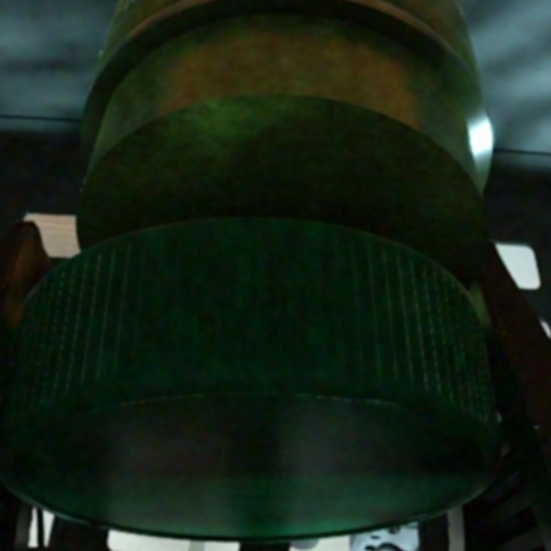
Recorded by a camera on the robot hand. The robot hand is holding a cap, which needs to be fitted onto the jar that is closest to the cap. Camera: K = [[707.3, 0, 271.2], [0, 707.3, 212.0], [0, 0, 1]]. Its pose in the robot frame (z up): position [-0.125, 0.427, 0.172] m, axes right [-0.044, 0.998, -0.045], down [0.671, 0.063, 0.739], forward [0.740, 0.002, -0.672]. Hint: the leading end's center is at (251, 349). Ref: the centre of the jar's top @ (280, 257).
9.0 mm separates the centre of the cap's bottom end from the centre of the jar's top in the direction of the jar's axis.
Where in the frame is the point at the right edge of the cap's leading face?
(472, 351)
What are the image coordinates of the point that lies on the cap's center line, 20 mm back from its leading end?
(250, 486)
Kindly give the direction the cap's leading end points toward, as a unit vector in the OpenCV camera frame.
[-0.01, -0.80, 0.60]
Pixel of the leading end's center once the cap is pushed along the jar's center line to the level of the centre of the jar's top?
(254, 300)
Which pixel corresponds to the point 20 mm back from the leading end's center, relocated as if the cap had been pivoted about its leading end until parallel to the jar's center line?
(241, 481)
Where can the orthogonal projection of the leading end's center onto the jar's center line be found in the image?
(278, 307)
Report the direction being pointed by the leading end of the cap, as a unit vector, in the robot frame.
[-0.09, -0.06, -0.99]
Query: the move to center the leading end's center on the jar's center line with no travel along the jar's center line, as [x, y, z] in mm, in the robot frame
[-11.5, 3.5, 0.0]
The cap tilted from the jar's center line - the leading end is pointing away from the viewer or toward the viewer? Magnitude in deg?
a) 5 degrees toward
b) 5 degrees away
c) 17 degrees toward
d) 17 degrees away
a
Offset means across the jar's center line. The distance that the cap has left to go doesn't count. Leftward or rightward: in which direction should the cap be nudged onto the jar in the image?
Rightward
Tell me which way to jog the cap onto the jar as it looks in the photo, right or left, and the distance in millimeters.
Right, 3.5 millimeters
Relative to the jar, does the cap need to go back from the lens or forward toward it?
Forward toward the lens, 11.5 mm.
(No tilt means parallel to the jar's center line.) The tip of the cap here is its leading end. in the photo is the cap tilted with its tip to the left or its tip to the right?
left
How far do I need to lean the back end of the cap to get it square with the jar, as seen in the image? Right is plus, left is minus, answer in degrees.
-3°
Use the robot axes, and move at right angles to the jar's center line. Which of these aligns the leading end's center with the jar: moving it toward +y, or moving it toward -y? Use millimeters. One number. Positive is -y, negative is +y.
-3.5
